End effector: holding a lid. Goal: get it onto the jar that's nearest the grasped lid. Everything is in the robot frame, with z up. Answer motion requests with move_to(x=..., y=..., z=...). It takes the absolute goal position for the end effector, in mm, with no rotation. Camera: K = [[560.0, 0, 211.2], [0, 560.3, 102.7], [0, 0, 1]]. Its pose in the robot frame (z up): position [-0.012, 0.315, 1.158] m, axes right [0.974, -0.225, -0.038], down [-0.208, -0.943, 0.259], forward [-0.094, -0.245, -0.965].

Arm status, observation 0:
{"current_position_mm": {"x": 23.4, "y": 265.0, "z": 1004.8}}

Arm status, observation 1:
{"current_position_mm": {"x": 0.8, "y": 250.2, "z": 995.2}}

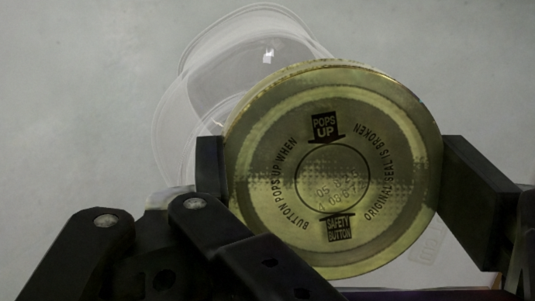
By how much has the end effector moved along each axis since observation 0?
{"x": -22.6, "y": -14.8, "z": -9.6}
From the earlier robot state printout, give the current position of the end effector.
{"x": 0.8, "y": 250.2, "z": 995.2}
